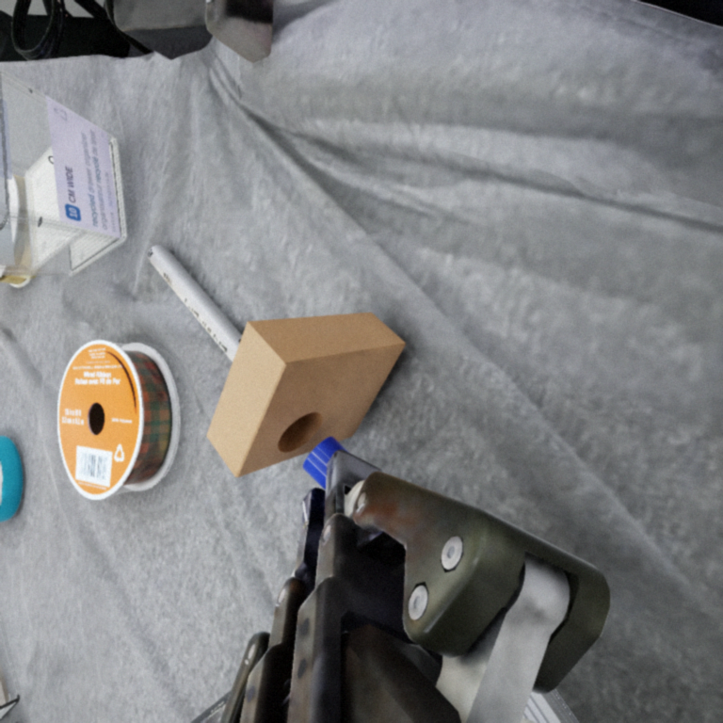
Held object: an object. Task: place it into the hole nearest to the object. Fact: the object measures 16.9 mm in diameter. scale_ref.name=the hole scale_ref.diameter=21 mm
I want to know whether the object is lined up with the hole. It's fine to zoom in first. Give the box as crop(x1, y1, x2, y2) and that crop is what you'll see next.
crop(260, 380, 370, 490)
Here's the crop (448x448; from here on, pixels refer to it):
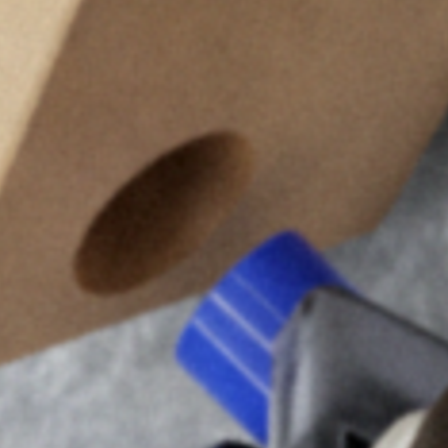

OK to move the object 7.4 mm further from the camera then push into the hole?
Not yet. That move goes the wrong way. Swing the object's rear end 6° to the left and 8° nearer to the camera, pivoting on its leading end. Move the object 7.4 mm nearer to the camera. Then slide it straight in.

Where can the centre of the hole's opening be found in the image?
(166, 214)

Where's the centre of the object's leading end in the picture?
(236, 295)

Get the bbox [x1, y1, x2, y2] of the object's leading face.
[172, 228, 298, 362]

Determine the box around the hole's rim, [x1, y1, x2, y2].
[73, 131, 255, 295]

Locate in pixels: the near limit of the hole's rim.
(134, 175)

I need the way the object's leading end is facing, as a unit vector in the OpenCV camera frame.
[-0.73, -0.61, 0.30]

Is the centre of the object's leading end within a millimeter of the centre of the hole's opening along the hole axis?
No

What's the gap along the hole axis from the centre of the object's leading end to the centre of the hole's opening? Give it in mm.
7.8 mm

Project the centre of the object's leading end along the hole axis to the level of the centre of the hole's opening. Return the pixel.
(189, 238)

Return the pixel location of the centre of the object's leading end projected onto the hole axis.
(215, 273)
